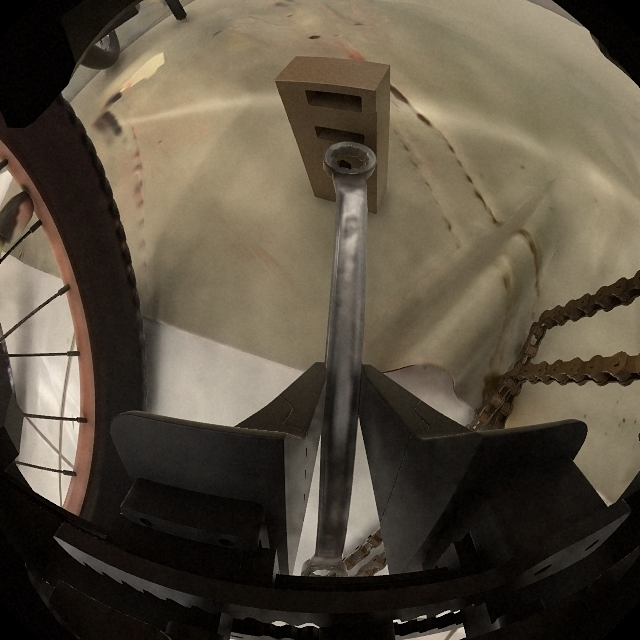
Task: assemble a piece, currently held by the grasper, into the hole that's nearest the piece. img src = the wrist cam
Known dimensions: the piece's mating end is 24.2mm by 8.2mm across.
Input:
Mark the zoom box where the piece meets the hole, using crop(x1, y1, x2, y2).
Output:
crop(220, 10, 520, 310)
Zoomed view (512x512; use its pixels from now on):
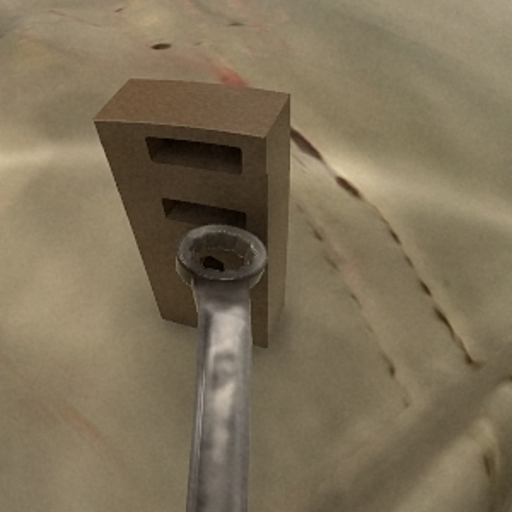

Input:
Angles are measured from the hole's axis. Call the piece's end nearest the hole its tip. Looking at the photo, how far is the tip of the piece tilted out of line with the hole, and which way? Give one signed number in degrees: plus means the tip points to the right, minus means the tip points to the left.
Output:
-19°

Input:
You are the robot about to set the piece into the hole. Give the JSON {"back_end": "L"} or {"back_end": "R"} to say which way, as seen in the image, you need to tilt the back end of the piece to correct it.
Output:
{"back_end": "L"}

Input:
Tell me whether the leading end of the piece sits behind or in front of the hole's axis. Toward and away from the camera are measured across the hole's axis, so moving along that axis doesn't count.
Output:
In front

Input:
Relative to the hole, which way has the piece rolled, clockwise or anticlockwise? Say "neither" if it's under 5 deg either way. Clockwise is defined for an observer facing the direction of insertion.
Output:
Clockwise

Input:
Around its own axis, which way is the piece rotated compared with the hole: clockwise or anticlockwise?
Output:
Clockwise

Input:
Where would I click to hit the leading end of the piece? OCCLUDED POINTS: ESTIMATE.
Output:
[221, 231]

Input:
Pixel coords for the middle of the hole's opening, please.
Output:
[204, 215]

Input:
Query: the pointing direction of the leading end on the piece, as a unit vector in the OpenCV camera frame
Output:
[0.06, -1.00, 0.07]

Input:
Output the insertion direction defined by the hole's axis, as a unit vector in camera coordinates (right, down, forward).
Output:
[0.39, -0.92, 0.10]

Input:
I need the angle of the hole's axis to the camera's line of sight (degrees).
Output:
50 deg

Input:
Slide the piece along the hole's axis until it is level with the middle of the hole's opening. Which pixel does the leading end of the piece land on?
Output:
[227, 219]

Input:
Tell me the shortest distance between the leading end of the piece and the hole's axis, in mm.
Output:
6.9 mm
